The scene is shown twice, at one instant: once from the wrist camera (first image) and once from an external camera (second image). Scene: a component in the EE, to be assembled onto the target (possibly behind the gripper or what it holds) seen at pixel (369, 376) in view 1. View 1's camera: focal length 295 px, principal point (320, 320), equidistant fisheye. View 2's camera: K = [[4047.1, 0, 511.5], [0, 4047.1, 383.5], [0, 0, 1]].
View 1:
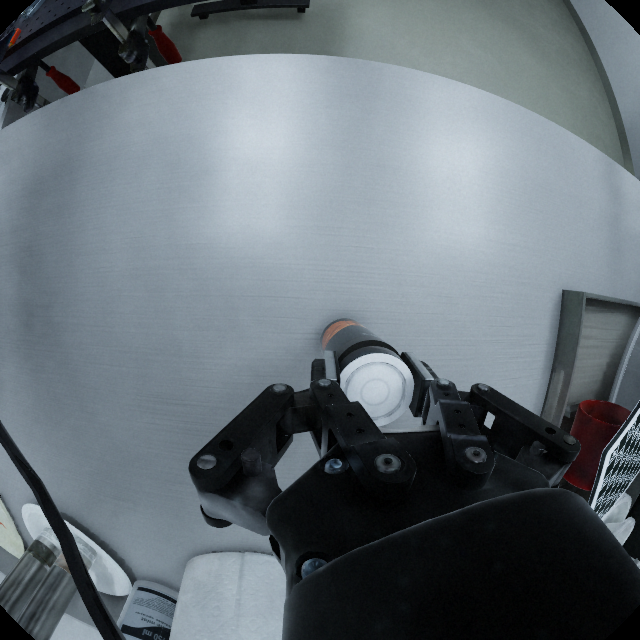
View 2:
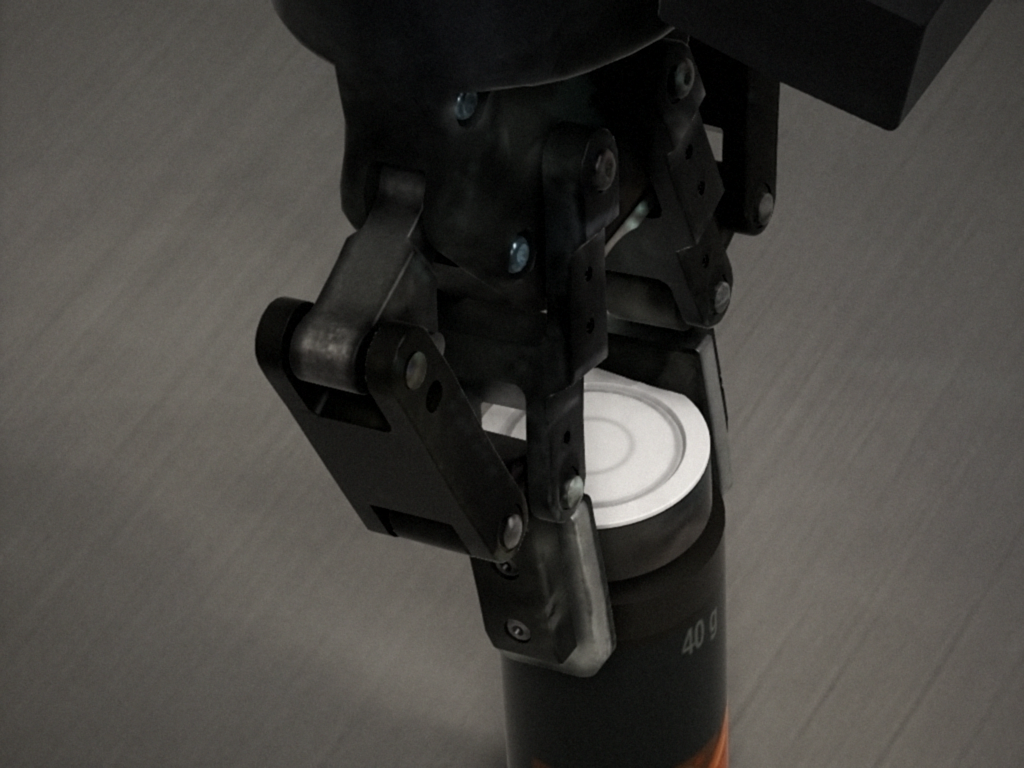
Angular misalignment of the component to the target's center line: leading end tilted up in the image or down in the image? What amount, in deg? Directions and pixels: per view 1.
2° up
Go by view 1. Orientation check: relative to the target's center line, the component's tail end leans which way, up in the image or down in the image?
down
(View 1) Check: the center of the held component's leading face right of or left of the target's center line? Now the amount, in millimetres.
0.3 mm right
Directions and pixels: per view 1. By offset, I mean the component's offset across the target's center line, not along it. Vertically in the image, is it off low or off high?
Low
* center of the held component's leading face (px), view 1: (371, 382)
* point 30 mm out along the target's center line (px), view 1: (385, 398)
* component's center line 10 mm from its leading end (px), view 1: (374, 390)
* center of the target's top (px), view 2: (607, 516)
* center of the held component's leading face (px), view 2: (593, 501)
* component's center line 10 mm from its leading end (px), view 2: (590, 457)
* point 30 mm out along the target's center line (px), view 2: (601, 394)
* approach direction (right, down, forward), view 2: [0.05, 0.70, 0.71]
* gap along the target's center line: 3.2 mm
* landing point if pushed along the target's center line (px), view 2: (594, 514)
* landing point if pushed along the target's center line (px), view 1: (369, 380)
